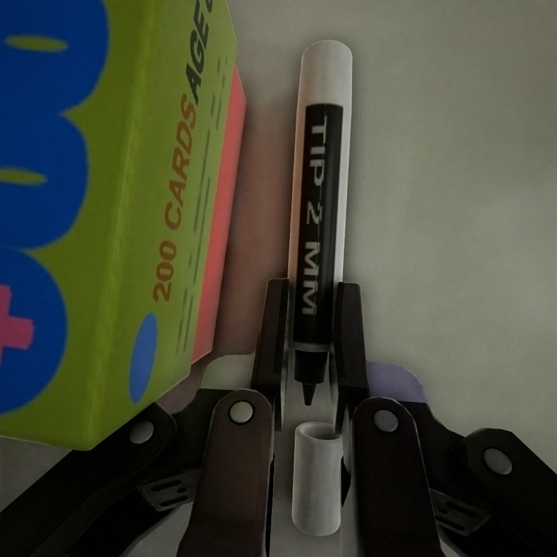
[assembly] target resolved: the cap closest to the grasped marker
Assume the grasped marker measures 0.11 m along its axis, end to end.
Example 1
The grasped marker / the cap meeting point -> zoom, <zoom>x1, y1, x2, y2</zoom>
<zoom>210, 280, 400, 470</zoom>
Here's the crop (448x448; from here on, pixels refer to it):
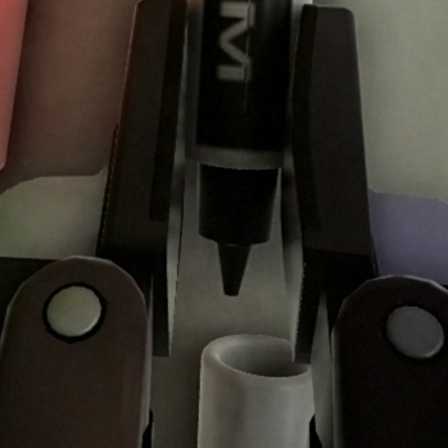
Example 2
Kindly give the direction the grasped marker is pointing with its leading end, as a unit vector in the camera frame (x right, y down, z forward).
[-0.05, 1.00, 0.00]
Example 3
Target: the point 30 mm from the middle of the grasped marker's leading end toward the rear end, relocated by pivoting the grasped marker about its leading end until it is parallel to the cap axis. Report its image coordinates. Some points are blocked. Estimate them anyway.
(246, 67)
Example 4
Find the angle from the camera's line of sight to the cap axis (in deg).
69°
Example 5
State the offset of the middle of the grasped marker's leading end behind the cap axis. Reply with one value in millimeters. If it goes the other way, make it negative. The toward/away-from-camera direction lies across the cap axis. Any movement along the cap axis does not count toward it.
-1.7
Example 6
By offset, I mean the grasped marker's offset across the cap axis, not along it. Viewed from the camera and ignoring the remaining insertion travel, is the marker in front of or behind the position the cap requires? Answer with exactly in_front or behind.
in_front
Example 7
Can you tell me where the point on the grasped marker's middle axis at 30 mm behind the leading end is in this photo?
(243, 68)
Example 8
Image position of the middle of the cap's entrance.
(263, 355)
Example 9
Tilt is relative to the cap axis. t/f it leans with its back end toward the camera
true
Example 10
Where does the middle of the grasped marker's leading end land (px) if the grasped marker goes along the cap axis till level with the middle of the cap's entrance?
(226, 356)
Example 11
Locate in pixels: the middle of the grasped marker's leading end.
(231, 293)
